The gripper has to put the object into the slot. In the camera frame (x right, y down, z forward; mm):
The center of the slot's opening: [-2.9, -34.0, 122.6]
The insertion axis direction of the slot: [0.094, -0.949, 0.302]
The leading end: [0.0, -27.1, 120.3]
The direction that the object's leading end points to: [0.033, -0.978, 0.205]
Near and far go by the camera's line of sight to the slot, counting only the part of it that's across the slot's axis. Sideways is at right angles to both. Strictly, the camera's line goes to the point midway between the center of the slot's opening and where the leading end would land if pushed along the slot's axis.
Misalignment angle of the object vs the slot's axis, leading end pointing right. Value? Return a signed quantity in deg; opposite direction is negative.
-3.9

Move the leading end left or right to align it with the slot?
Left

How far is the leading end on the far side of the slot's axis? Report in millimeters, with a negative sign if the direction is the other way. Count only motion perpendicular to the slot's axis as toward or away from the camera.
-0.3

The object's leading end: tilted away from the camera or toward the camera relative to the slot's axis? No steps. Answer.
Toward
